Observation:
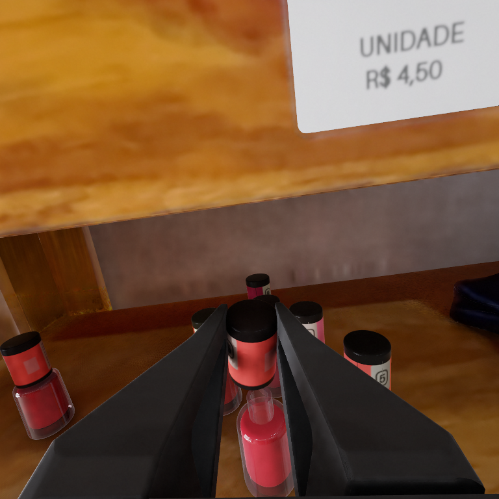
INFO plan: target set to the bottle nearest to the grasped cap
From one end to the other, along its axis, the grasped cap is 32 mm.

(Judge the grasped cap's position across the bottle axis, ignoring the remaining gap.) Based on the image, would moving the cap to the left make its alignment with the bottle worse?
Yes
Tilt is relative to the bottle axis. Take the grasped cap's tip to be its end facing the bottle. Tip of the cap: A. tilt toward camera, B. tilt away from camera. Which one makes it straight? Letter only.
A
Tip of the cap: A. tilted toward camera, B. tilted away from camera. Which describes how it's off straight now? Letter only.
B
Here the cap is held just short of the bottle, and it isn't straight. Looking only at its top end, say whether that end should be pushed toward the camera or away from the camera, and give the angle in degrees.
Away from the camera, 10°
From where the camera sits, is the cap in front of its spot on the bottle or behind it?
in front
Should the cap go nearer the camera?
No
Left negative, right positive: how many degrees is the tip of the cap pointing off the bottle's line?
-6°
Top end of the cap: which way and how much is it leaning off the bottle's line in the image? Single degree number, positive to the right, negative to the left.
6°
